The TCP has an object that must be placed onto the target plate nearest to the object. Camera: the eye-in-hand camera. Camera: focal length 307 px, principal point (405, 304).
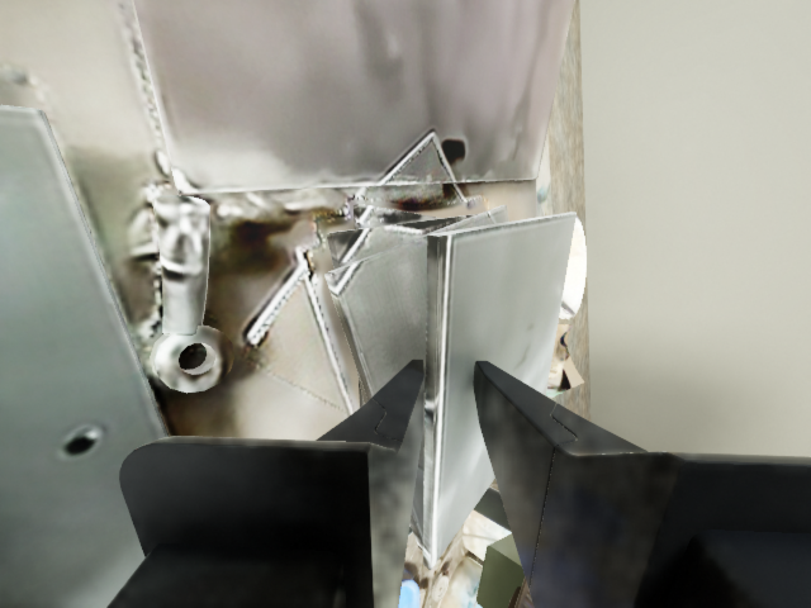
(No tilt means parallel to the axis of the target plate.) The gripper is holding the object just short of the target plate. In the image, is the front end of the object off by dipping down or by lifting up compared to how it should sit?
up

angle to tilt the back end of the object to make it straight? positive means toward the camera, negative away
+7.0°

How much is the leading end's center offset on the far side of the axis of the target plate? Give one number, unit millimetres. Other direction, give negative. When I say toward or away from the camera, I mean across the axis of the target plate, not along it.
0.5

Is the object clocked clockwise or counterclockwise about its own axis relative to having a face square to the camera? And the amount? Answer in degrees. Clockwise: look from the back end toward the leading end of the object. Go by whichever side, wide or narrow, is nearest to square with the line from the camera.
counterclockwise, 29.9 degrees

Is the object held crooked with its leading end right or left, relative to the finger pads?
left

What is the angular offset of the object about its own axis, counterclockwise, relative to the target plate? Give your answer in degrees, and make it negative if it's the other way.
-7.8

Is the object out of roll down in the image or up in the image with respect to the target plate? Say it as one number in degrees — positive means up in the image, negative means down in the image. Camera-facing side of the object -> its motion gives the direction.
7.8

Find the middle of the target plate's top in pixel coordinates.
(472, 352)

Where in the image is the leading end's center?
(507, 359)

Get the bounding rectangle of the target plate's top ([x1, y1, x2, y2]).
[328, 203, 536, 553]

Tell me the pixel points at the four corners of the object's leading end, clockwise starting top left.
(426, 234), (569, 212), (537, 405), (421, 564)

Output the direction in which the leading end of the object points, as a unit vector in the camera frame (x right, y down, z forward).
[-0.75, -0.21, 0.63]

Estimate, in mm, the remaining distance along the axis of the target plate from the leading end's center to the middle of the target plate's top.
18.5 mm

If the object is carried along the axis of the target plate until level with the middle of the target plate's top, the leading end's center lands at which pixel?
(472, 353)

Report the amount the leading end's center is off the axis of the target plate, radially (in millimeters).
0.6 mm
